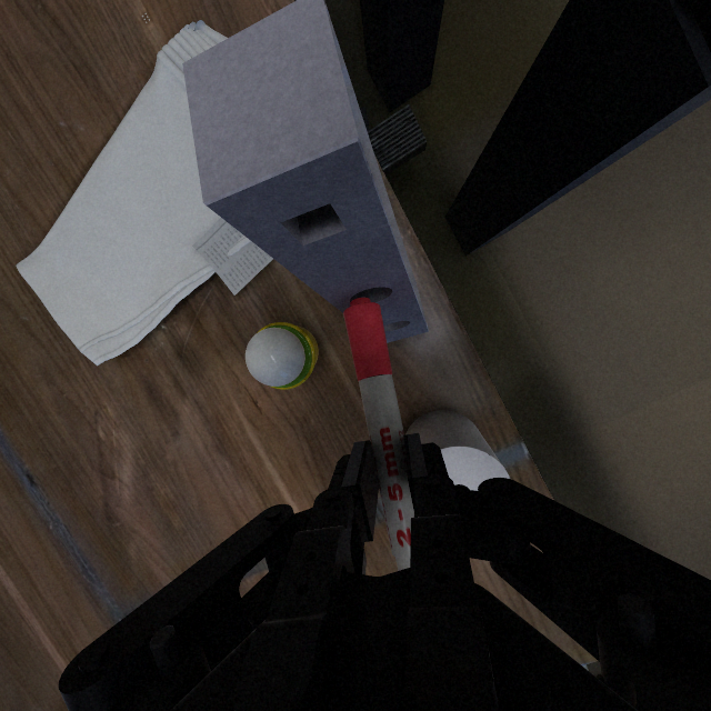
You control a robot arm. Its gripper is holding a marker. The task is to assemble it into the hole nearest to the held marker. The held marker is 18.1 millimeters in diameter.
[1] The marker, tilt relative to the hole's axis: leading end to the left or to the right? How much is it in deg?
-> 2 degrees right
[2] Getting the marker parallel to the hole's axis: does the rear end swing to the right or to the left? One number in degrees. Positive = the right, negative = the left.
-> 2
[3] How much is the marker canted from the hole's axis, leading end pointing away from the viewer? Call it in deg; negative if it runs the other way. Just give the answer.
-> 1
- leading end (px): (359, 300)
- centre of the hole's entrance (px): (371, 296)
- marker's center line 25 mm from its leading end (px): (369, 350)
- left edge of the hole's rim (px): (350, 301)
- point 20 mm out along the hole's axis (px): (380, 336)
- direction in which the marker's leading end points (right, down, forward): [-0.18, -0.96, 0.20]
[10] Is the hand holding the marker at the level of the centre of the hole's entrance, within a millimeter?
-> yes
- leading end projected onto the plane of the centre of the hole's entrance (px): (359, 300)
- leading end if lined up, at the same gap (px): (371, 296)
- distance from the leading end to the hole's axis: 5.9 mm
